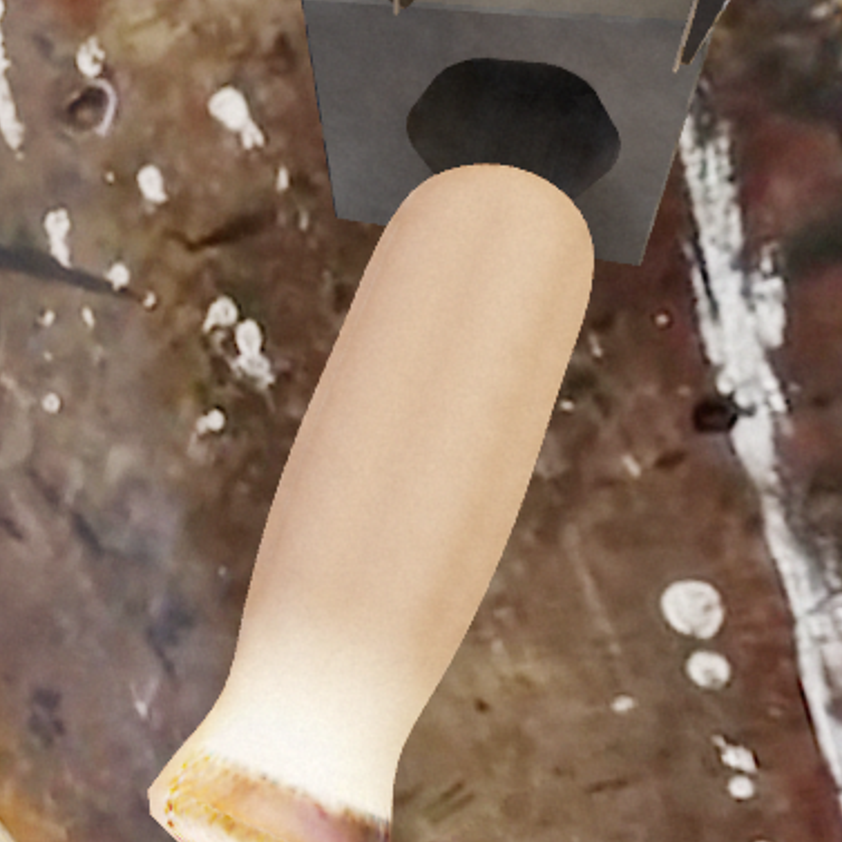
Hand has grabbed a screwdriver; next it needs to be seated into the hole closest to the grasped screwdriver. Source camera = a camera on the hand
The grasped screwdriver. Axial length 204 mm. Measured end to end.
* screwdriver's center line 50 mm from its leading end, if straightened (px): (407, 496)
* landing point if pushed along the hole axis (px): (527, 136)
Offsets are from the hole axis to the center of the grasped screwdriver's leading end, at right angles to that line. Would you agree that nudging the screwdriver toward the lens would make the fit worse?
Yes
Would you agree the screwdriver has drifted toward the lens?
Yes
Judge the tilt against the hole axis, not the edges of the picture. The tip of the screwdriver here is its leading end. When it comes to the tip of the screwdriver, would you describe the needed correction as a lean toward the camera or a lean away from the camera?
Away
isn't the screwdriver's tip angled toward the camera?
yes
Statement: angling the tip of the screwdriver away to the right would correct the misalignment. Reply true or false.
false
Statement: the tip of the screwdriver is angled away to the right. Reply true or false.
true
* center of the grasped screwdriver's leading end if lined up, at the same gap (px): (485, 208)
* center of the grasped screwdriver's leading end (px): (504, 205)
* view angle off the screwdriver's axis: 54 degrees
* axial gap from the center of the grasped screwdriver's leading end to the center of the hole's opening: 13.7 mm
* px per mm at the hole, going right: 6.4
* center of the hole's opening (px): (508, 139)
